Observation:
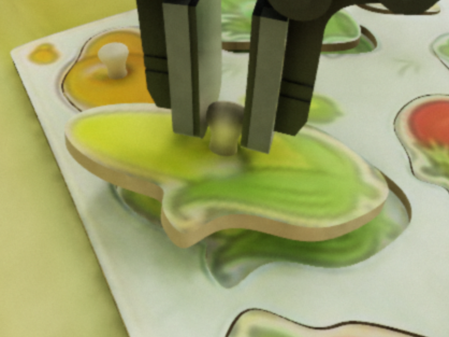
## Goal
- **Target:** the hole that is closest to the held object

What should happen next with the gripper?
Swing the held object's tail end 8.3° left and 7.6° closer to the camera, pivoting on its lower end. Shift the held object 10.0 mm right and 4.8 mm farther from the camera. Then guide it straight in.
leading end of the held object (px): (227, 168)
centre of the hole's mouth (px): (265, 196)
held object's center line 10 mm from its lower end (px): (232, 134)
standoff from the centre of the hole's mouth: 13.5 mm
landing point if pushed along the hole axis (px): (227, 207)
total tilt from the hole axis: 11.2°
